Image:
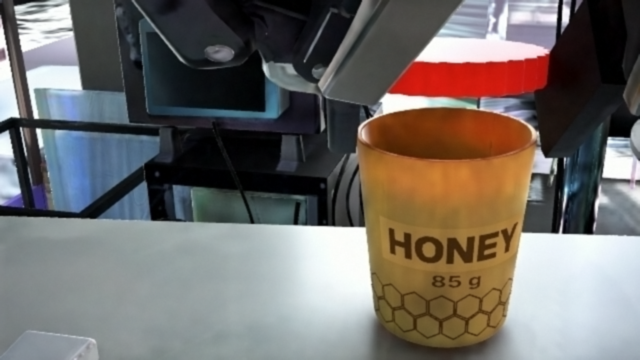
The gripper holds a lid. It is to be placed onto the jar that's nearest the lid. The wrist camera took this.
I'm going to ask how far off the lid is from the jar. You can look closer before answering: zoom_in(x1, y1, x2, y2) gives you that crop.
zoom_in(280, 0, 640, 360)
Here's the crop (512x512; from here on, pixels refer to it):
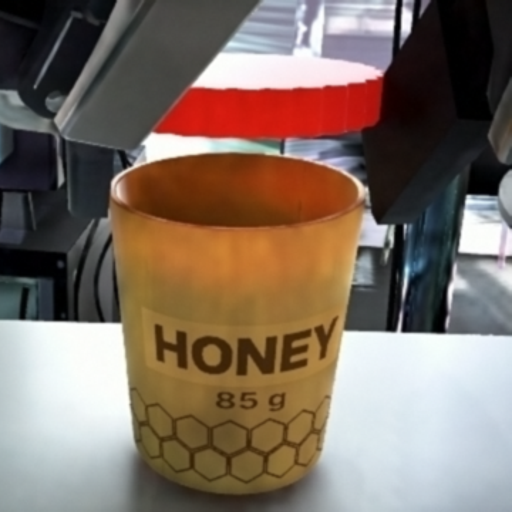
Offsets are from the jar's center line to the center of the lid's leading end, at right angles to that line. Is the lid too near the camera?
No
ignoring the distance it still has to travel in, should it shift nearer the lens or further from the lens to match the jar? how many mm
nearer the lens, 4 mm
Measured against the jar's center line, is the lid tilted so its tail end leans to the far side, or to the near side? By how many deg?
Far side, 4 degrees
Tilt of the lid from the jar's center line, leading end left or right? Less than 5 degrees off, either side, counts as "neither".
neither
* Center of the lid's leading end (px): (233,112)
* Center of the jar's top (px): (234,185)
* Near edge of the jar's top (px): (232,229)
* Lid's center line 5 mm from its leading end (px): (234,84)
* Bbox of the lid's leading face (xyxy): [90, 91, 381, 140]
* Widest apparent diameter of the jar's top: 261 px
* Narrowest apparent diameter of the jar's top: 79 px
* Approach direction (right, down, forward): [0.03, 0.93, 0.37]
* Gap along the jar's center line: 12 mm
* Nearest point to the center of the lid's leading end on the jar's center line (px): (236,117)
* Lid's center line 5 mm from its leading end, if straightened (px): (234,84)
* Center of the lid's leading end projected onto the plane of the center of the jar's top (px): (230,178)
